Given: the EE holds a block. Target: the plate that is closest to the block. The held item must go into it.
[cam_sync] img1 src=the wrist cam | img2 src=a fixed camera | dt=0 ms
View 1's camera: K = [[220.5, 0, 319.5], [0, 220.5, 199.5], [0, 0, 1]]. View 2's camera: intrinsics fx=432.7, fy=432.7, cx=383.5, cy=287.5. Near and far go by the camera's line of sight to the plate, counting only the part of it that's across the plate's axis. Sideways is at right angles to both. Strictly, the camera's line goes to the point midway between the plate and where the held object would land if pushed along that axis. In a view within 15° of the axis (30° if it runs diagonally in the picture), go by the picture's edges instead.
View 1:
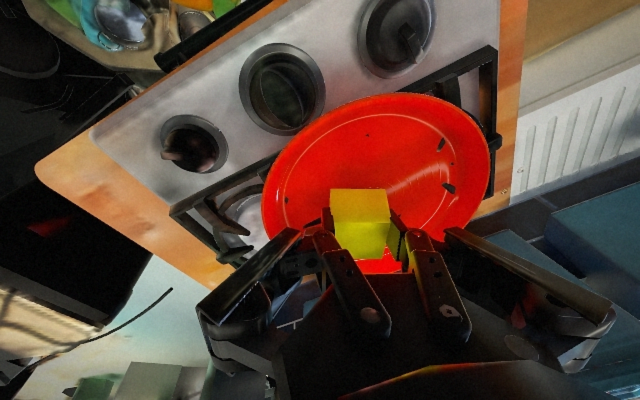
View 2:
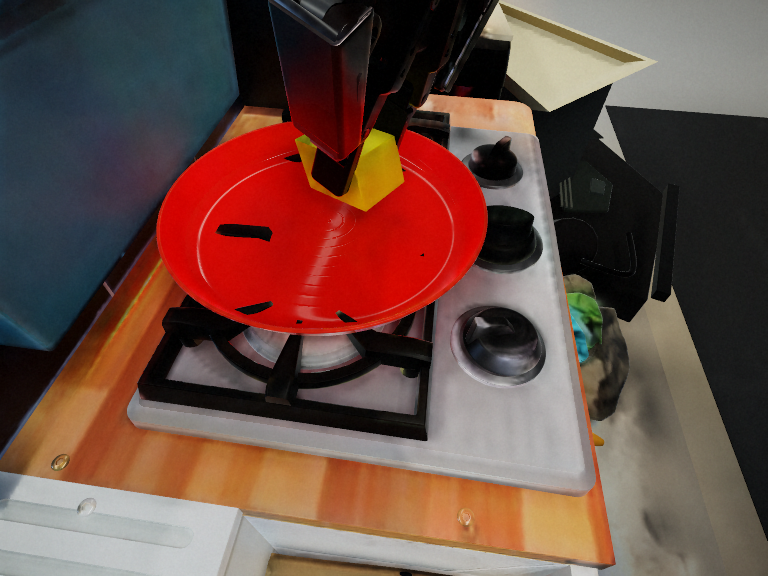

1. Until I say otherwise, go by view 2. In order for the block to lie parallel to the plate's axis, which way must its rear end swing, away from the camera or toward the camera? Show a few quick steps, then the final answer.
If it were straight, the block would be seen about 54° from end-on
It's seen about 59° from end-on
Its rear end leans 59 - 54 = 5° away from the camera, so its leading end points toward the camera
=> Toward
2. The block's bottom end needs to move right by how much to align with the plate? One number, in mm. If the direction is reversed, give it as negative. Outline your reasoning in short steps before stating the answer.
Leading end at (358,184), plate at (326,199)
Gap along the axis ≈ 3.0 mm
Pushed straight in, it lands at (358,188)
Its miss has a component of 32.4 px right
Scale that way ≈ 1.73 px/mm
Offset = 32.4 / 1.73 = 18.7 mm
=> -18.7
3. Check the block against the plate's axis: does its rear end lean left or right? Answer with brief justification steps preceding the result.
Leading end at (358,184)
10 mm back along its center line: (358,169)
If it were straight, that would be at (357,170)
The difference has a component of 0.9 px right
At about 1.77 px/mm, that's 0.9 / 1.77 = 0.5 mm
Its rear end leans asin(0.5 / 10) = 3° that way, so its leading end points left
=> Right
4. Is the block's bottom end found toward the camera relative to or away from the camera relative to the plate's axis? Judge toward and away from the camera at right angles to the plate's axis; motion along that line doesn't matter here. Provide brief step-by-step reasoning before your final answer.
View 2: leading end at (358,184), plate at (326,199)
View 1: leading end at (355,209), plate at (375,213)
Let g be the gap along the axis, d the offset away from view 2's camera, and s the offset to the right in view 2
s ≈ 18.7 mm
In view 2 it looks 7.2 mm out along the axis: 0.79 g + 0.62 d - 0.03 s = 7.2
In view 1 it looks -12.6 mm across the axis (right is positive): -0.98 d - 0.22 s = -12.6
Solving: g = 3.0 mm, d = 8.7 mm
=> Away
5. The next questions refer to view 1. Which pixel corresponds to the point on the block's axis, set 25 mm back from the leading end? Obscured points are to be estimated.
(359,232)
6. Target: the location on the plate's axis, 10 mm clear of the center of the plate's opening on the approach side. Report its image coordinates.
(379,222)
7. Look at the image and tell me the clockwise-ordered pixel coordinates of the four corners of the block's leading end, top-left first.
(330,188), (385,188), (376,227), (328,226)
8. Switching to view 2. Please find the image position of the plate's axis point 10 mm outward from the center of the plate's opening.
(325,185)
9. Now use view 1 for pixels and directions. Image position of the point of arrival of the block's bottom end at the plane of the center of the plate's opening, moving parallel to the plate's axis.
(354,206)
